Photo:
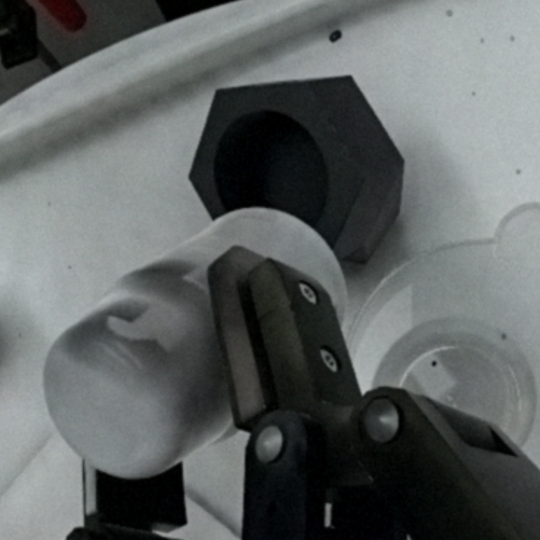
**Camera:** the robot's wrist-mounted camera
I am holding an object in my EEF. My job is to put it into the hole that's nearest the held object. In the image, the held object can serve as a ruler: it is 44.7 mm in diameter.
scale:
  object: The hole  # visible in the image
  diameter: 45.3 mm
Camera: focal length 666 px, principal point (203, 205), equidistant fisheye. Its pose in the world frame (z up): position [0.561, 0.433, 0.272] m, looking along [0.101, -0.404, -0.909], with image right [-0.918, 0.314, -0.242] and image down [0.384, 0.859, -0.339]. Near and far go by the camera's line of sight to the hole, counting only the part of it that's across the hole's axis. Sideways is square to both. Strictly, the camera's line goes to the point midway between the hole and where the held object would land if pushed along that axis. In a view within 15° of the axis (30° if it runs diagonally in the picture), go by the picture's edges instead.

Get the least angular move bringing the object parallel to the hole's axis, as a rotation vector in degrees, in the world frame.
[1, 9, -5]
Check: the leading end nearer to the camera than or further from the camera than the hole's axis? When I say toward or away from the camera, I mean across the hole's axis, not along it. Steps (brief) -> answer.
Leading end at (264, 291), hole at (268, 178)
Gap along the axis ≈ 48.0 mm
Pushed straight in, it lands at (349, 242)
Its miss has a component of 47.6 px nearer to the camera
Scale that way ≈ 2.59 px/mm
Offset = 47.6 / 2.59 = 18.4 mm
=> nearer
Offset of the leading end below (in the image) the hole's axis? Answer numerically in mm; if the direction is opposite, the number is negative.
29.6
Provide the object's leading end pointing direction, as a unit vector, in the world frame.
[-0.43, -0.36, -0.83]
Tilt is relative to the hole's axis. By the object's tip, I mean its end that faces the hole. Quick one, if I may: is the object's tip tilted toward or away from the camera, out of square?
Away
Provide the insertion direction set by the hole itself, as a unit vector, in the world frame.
[-0.58, -0.30, -0.76]
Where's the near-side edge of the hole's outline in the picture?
(320, 150)
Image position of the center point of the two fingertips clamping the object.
(189, 322)
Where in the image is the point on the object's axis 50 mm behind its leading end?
(161, 368)
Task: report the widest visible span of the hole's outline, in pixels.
136 px
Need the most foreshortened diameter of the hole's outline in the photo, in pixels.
111 px
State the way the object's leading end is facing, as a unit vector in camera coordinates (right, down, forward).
[0.48, -0.19, 0.86]
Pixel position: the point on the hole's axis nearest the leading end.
(172, 211)
